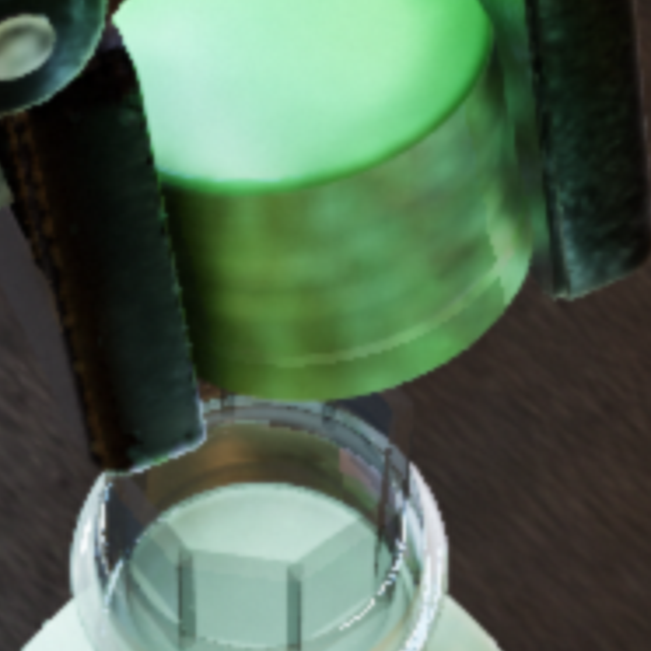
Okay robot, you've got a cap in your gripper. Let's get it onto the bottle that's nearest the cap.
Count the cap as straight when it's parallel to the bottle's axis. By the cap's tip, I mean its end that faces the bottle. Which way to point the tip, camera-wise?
Away from the camera.
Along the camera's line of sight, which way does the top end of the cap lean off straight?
Away from the camera
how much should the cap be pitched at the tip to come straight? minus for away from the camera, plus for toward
-17.5°
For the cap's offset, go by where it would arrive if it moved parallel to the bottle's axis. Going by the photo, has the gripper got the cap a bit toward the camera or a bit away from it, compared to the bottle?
A bit away from the camera, 7.9 mm.
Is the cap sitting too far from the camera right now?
Yes
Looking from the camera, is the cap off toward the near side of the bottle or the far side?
Far side
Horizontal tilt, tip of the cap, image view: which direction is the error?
Right
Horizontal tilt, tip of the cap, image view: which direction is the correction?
Left
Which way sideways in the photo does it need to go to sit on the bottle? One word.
left
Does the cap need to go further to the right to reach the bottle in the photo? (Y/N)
N
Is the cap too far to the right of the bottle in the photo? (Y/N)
Y
